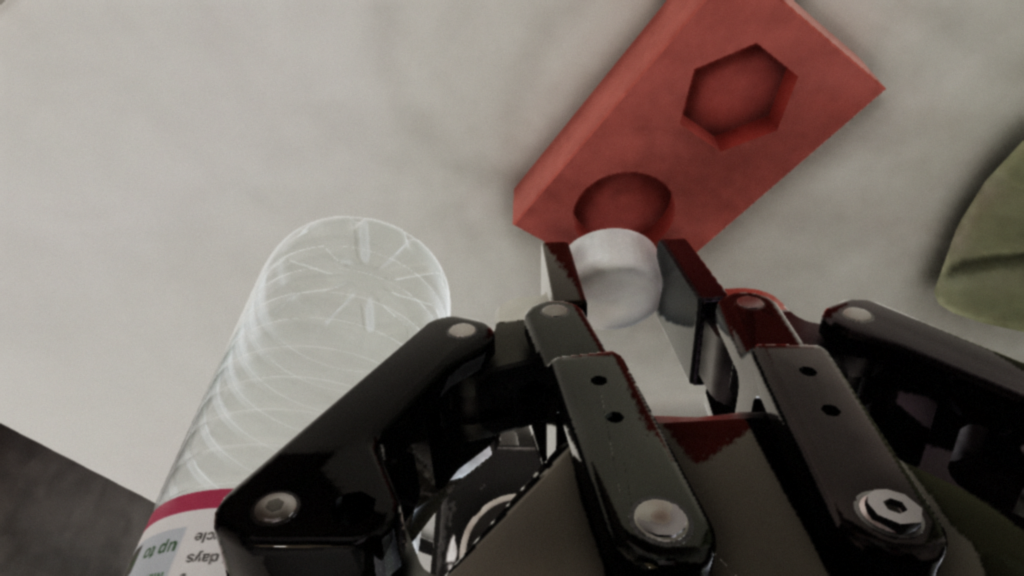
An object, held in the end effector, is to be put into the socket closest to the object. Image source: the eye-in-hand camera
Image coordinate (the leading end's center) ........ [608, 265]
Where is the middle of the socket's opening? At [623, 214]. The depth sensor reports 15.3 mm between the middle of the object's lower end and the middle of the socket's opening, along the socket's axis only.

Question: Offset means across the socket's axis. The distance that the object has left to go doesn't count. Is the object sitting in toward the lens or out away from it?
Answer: out
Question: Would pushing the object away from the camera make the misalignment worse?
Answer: Yes
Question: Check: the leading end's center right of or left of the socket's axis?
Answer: Left
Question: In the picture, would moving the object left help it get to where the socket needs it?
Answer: No
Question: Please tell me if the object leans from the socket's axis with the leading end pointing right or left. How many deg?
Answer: 1 degree left
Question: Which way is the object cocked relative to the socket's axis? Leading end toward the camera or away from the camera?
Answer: Toward
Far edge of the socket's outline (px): [628, 252]
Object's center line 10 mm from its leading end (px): [612, 292]
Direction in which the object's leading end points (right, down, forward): [-0.01, -0.74, 0.67]
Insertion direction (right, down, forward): [0.03, -0.69, 0.72]
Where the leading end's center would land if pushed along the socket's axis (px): [603, 230]
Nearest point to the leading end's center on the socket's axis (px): [629, 249]
